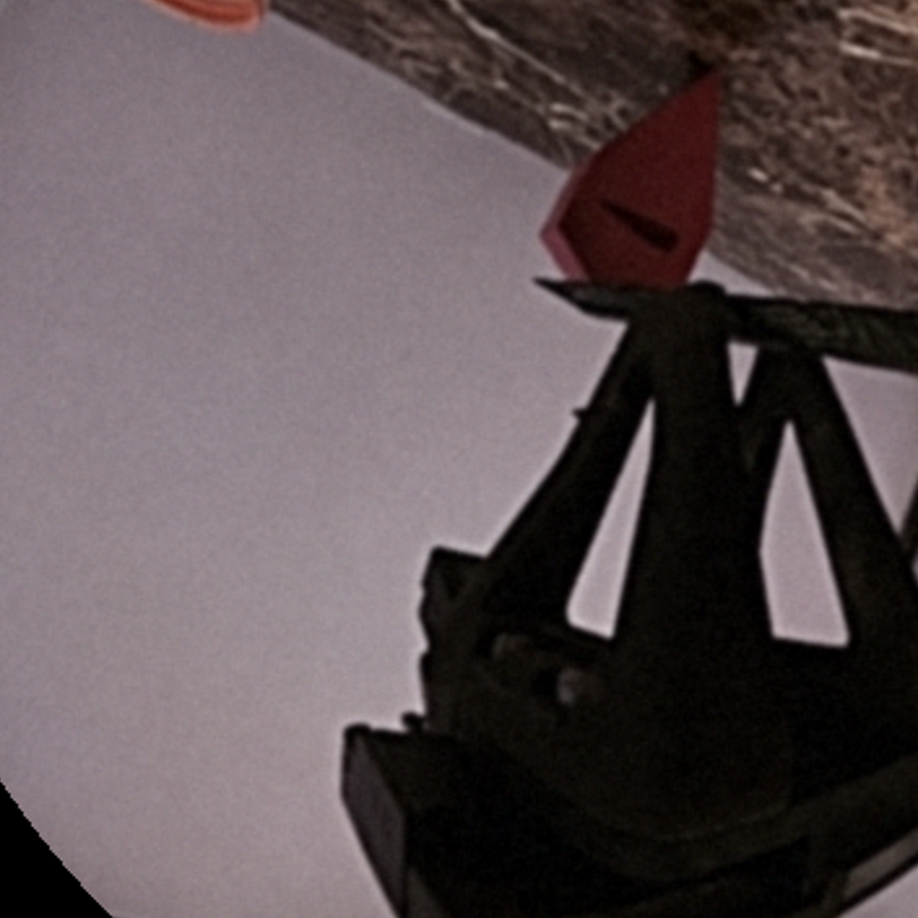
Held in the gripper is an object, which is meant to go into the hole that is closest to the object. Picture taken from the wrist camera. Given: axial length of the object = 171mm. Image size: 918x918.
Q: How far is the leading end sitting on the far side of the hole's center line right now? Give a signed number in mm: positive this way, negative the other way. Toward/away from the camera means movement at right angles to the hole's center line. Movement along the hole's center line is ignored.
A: -29
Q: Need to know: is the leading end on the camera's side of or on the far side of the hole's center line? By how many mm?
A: camera's side, 29 mm
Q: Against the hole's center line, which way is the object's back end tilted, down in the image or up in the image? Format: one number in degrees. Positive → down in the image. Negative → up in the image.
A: 4
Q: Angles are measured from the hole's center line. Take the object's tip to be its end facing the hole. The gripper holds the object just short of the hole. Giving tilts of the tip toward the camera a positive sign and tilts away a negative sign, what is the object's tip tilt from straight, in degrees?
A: +9°
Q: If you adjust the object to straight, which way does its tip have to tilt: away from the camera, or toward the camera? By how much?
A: Away from the camera, 9 degrees
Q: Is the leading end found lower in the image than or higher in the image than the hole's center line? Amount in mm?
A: lower, 19 mm
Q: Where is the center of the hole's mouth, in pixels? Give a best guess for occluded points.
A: (639, 224)
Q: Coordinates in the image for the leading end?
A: (565, 296)
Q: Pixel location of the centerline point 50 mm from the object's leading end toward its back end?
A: (646, 306)
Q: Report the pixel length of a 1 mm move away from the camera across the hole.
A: 2.9
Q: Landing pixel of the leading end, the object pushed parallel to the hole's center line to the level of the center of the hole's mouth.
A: (564, 296)
